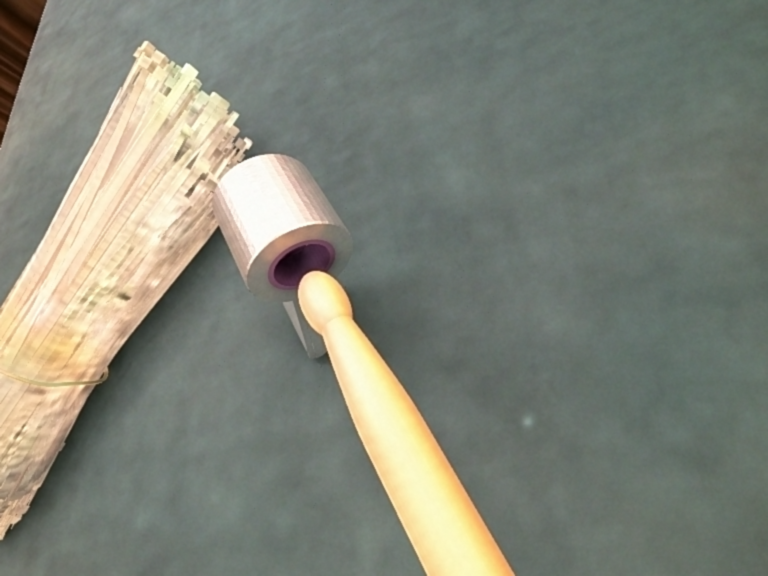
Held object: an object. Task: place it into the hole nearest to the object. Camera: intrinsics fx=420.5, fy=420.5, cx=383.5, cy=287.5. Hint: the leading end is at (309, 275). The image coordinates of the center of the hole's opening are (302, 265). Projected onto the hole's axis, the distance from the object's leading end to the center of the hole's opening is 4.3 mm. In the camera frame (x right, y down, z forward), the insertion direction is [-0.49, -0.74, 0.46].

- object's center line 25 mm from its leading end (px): (345, 341)
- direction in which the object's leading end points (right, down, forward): [-0.47, -0.73, 0.50]
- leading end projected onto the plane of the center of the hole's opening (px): (304, 265)
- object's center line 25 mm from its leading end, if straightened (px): (347, 342)
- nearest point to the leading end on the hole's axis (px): (308, 276)

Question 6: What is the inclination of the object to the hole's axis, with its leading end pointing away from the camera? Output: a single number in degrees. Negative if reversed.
+2

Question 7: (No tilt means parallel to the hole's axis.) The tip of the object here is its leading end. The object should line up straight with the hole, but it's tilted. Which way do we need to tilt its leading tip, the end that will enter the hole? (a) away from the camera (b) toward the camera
b
